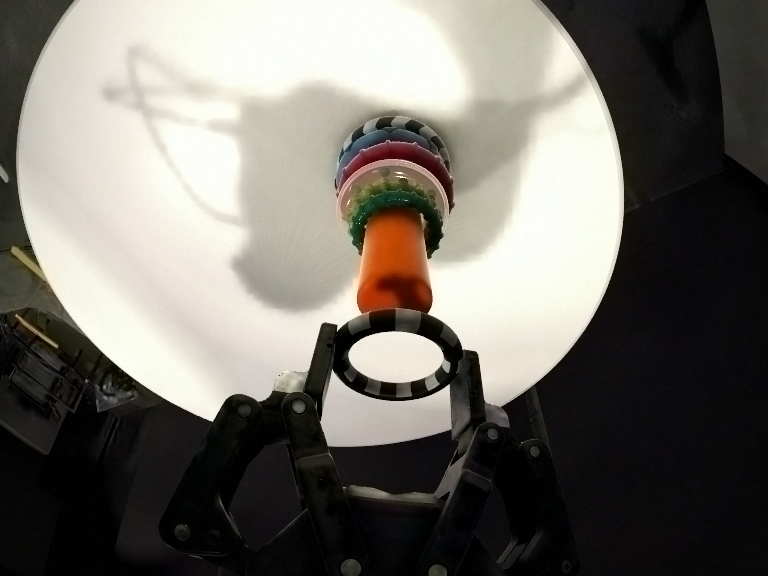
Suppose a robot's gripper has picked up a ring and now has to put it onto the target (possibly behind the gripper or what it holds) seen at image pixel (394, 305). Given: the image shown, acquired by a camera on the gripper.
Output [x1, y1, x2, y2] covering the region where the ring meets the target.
[280, 200, 500, 420]
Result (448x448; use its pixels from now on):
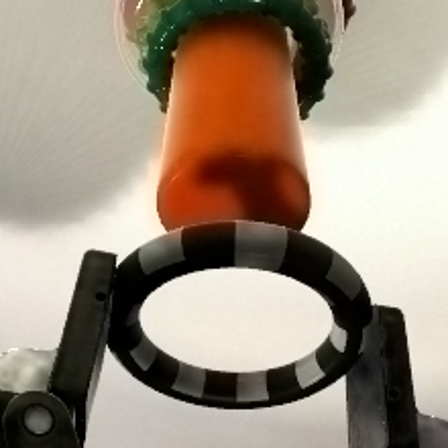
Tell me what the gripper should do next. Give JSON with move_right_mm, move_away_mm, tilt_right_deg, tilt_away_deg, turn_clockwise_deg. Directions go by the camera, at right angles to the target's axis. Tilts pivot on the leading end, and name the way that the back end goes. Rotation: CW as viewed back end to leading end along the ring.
{"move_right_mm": -0.6, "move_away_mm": 1.9, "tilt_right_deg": 1, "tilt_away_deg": 1, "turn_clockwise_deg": 0}
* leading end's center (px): (236, 309)
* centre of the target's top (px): (233, 213)
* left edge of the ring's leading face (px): (109, 306)
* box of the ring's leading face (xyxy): [108, 216, 364, 381]
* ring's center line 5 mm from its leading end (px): (235, 326)
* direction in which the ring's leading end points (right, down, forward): [0.04, -0.64, 0.76]
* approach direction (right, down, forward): [0.02, -0.66, 0.75]
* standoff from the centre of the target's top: 33 mm
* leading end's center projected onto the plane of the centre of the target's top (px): (235, 208)
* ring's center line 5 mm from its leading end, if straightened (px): (236, 327)
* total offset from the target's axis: 2 mm
